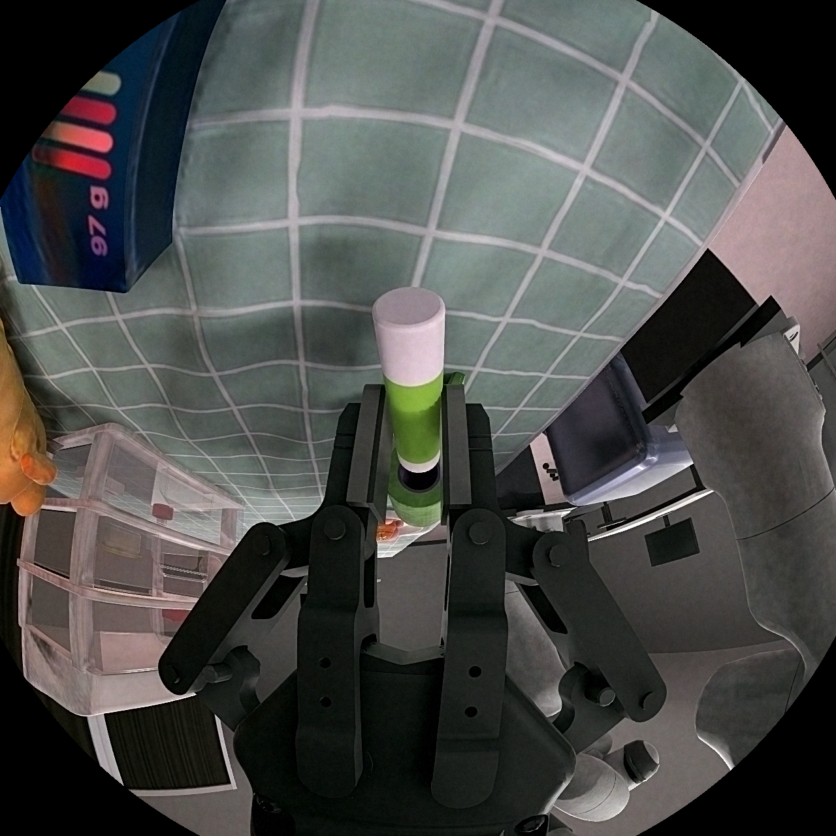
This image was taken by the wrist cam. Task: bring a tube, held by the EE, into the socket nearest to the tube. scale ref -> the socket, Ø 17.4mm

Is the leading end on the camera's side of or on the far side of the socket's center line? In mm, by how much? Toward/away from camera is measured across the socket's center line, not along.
Camera's side, 2.0 mm
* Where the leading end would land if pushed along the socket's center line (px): (420, 476)
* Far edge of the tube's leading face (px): (418, 436)

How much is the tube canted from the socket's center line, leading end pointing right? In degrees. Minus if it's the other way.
1

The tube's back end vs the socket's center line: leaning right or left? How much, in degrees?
Left, 1°
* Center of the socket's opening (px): (419, 472)

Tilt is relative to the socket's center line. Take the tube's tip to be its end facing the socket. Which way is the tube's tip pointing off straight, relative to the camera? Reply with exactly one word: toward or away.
toward

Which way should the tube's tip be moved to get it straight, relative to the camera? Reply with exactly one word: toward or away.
away
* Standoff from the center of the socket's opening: 25.7 mm
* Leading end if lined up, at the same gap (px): (417, 449)
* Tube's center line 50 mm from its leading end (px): (412, 365)
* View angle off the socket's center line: 20°
